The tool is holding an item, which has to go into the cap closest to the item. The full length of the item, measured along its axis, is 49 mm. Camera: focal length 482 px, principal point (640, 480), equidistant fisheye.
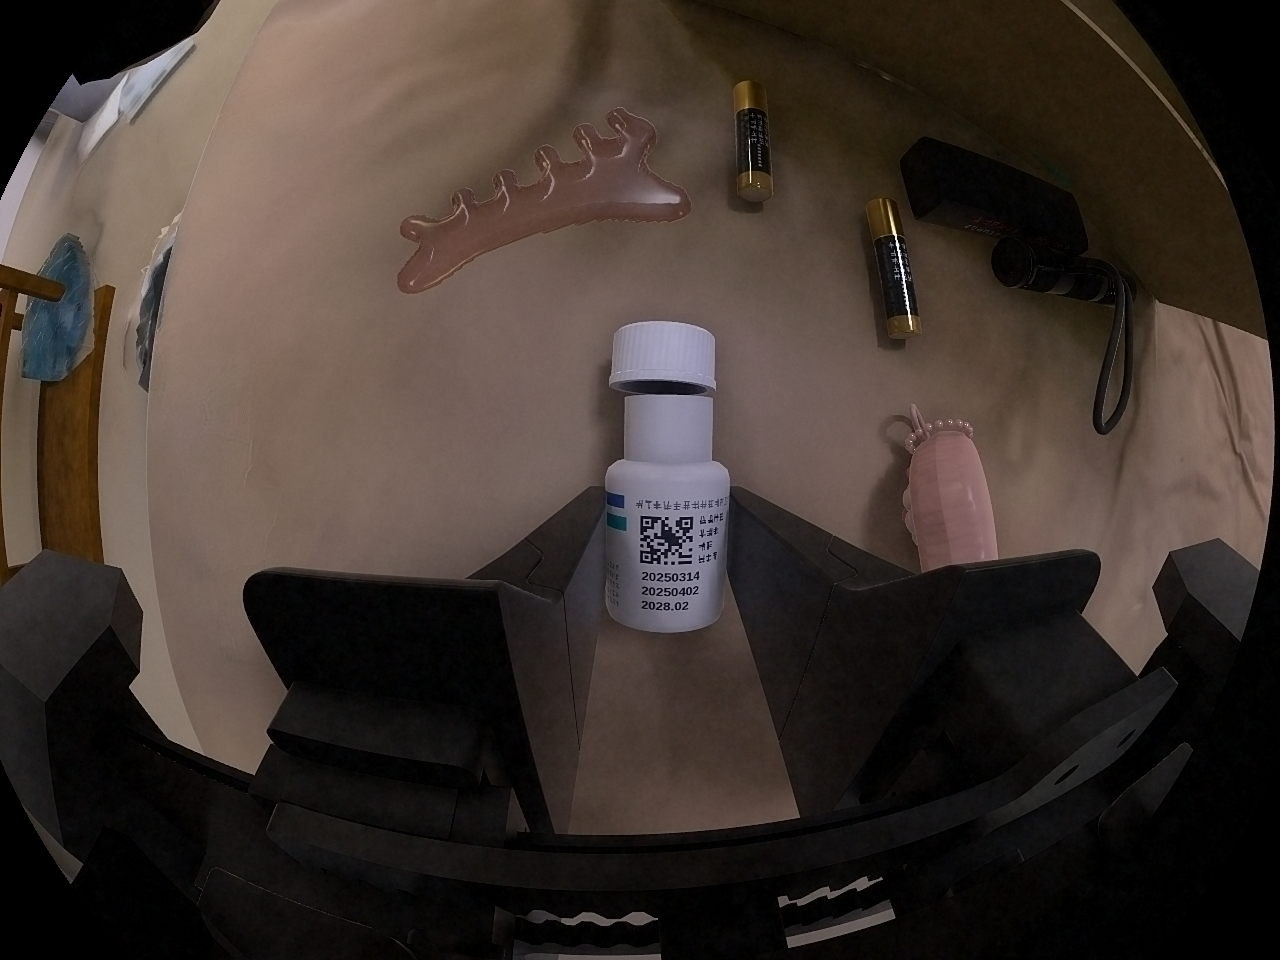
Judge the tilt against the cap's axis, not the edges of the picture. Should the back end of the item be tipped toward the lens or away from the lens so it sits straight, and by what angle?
Toward the lens, 4°
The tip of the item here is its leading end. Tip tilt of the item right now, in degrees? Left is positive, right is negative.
+2°
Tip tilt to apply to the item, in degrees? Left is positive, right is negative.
-2°
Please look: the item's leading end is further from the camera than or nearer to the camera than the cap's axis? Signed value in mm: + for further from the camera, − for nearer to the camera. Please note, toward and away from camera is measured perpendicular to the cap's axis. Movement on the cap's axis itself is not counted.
-7.7
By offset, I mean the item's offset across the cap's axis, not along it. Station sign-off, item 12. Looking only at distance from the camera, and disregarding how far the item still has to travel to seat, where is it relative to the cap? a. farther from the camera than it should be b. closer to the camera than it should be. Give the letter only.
b
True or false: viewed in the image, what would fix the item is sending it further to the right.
False
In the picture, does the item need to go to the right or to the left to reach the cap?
It needs to go to the left.
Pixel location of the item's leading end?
(668, 397)
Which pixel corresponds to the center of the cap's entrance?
(662, 388)
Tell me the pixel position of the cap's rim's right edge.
(707, 390)
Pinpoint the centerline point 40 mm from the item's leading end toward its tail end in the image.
(665, 578)
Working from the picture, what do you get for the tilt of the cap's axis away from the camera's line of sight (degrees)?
81°
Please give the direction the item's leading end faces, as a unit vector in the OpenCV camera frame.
[0.01, -0.99, -0.10]
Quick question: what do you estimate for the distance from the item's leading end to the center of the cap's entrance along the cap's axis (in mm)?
3.2 mm
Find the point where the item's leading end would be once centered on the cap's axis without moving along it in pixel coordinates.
(661, 402)
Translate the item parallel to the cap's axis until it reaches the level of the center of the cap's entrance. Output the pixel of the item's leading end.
(669, 383)
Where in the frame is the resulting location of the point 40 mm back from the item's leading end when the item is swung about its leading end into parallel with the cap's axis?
(659, 581)
